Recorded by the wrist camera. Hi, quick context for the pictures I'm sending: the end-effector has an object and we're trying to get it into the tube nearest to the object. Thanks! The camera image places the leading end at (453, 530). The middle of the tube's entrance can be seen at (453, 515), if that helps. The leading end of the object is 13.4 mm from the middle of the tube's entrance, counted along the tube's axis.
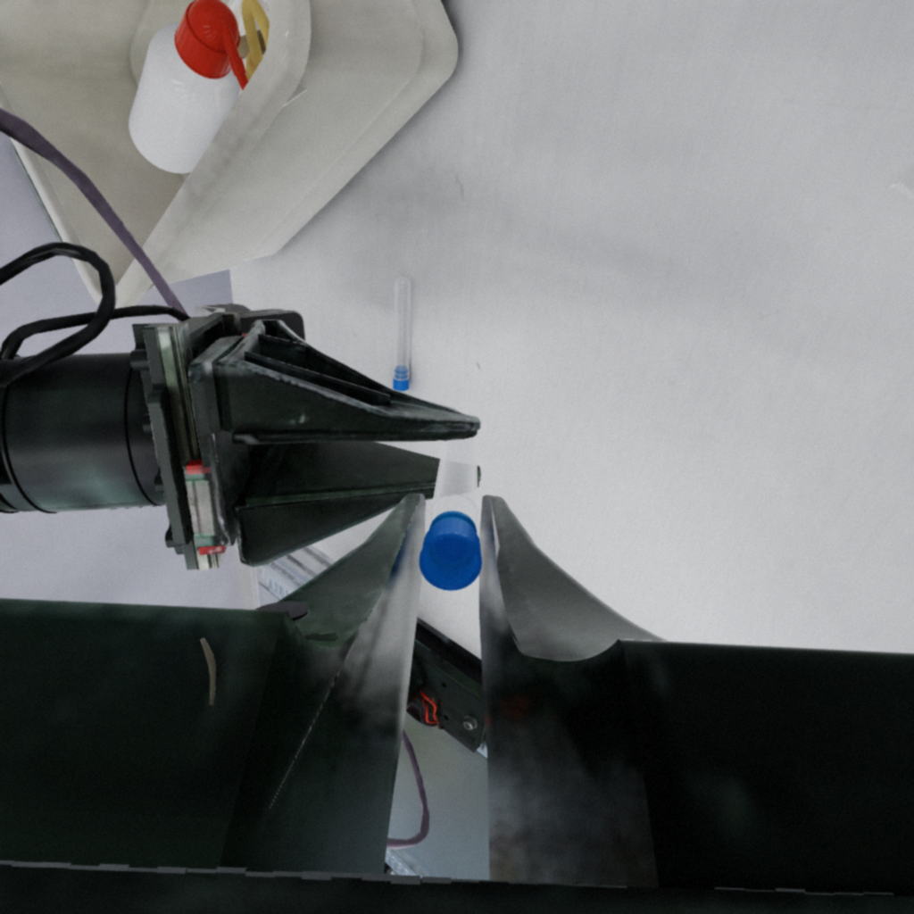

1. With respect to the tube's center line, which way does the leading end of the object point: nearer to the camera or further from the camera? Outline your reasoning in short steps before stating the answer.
If it were straight, the object would be seen about 27° from end-on
It's seen about 23° from end-on
Its back end leans 27 - 23 = 4° nearer to the camera, so its leading end points further from the camera
Answer: Further
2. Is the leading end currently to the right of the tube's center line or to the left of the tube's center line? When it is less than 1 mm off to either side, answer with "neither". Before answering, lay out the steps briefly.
Leading end at (453, 530), tube at (453, 515)
Gap along the axis ≈ 13.4 mm
Pushed straight in, it lands at (455, 506)
Its miss has a component of 0.5 px to the right
Scale that way ≈ 3.95 px/mm
Offset = 0.5 / 3.95 = 0.1 mm
Answer: neither
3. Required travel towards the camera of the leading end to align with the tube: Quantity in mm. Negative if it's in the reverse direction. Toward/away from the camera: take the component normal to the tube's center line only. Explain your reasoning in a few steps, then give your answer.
Leading end at (453, 530), tube at (453, 515)
Gap along the axis ≈ 13.4 mm
Pushed straight in, it lands at (455, 506)
Its miss has a component of 9.2 px nearer to the camera
Scale that way ≈ 3.59 px/mm
Offset = 9.2 / 3.59 = 2.6 mm
Answer: -2.6
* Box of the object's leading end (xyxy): [429, 508, 476, 552]
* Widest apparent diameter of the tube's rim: 45 px
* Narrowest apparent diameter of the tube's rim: 40 px
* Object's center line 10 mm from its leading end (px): (451, 548)
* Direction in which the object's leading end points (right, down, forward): [0.03, -0.27, 0.96]
